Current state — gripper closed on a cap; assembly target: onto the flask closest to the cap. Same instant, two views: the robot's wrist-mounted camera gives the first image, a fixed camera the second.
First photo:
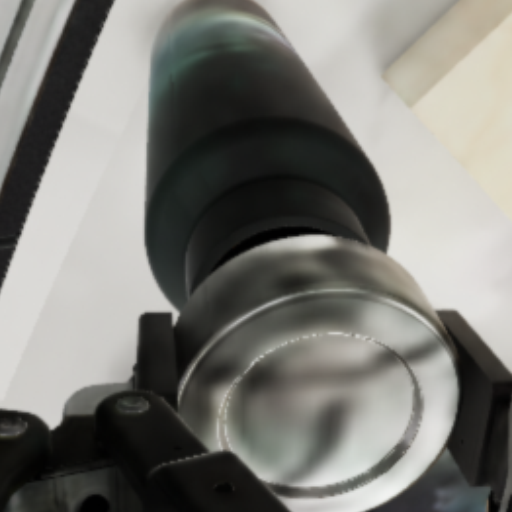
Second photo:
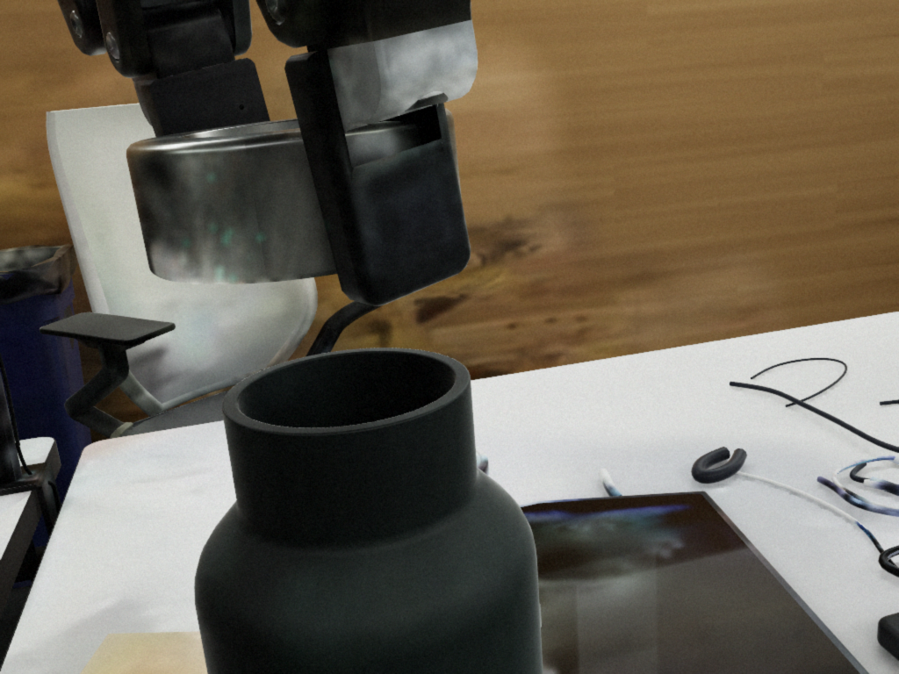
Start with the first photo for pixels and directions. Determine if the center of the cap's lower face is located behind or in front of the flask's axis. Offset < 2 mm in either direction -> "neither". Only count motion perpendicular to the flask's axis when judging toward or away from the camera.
in front
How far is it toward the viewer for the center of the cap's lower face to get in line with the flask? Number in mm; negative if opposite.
-5.2
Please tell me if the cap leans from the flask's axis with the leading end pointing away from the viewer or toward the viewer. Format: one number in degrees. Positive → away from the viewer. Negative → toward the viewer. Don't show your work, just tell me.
1
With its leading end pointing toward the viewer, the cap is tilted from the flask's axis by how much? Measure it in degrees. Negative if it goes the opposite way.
-1
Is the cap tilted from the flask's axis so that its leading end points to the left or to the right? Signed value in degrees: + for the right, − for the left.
-1
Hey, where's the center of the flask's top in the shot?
(288, 306)
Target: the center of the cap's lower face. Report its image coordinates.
(303, 357)
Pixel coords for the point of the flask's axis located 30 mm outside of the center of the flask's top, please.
(308, 380)
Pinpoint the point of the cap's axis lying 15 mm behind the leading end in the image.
(316, 400)
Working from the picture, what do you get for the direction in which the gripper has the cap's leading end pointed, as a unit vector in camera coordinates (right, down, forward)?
[-0.07, -0.51, 0.86]
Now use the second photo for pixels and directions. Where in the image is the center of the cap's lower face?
(310, 246)
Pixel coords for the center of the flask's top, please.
(347, 384)
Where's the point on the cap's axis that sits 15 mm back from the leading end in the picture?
(298, 163)
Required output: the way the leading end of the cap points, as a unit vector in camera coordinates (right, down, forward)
[0.10, 0.95, 0.29]
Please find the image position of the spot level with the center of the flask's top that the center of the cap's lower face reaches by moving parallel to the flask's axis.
(328, 392)
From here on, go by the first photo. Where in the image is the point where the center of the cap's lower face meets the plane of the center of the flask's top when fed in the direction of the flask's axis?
(284, 288)
